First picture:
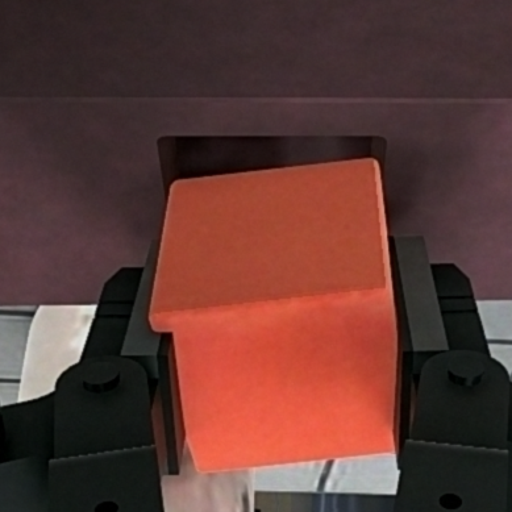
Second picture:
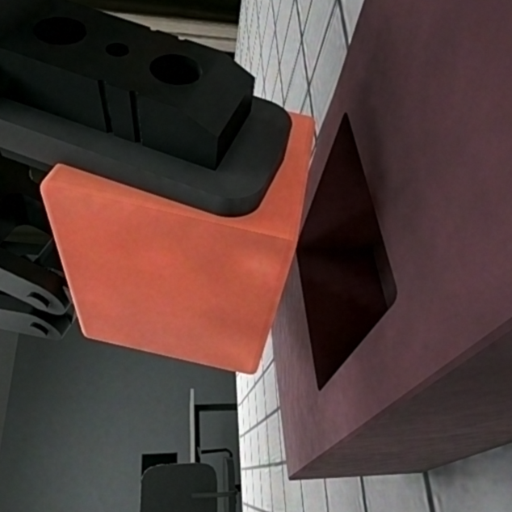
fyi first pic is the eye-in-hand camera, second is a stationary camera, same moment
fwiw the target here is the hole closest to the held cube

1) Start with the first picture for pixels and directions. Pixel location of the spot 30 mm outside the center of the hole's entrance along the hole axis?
(274, 349)

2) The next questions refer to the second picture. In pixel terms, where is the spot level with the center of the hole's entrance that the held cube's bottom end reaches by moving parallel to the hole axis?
(334, 253)

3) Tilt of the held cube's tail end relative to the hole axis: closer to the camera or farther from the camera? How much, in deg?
10° farther

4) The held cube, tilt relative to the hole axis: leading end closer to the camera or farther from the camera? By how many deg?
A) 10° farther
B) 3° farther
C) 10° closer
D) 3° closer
C

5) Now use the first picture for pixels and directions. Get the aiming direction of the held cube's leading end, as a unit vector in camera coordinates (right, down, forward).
[-0.05, -0.62, 0.78]

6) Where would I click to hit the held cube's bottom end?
(289, 248)

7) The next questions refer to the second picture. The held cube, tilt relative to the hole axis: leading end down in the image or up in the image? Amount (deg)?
12° down

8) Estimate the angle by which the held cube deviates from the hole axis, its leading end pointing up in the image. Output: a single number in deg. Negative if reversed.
-12

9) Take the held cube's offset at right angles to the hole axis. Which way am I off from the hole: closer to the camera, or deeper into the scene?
Closer to the camera.

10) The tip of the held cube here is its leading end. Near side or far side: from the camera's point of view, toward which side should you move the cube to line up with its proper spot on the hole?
Far side

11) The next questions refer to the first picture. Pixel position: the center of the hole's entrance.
(274, 208)

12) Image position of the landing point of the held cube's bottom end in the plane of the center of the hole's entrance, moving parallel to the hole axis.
(288, 206)

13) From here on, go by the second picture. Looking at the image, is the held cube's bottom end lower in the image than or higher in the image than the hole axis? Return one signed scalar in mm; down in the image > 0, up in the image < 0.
-2.1

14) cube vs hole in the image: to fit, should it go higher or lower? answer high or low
low

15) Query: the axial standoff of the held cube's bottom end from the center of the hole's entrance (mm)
9.6

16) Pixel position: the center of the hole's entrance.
(330, 264)

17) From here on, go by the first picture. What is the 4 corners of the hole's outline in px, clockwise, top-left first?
(155, 135), (387, 135), (373, 269), (176, 271)

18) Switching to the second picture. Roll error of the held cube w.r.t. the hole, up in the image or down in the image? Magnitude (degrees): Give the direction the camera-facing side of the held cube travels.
9° up

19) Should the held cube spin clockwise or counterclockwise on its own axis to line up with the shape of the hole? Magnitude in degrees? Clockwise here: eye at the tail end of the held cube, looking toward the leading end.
9° clockwise

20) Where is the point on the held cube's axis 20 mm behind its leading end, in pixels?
(181, 228)

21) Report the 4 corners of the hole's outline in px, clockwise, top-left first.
(345, 107), (399, 296), (318, 393), (295, 247)

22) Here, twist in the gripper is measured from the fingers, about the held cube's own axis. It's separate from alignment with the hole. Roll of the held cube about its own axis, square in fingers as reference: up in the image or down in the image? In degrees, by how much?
7° up

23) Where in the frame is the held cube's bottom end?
(285, 252)

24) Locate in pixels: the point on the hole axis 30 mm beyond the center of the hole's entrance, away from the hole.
(175, 261)

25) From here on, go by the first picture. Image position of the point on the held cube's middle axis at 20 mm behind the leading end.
(287, 323)
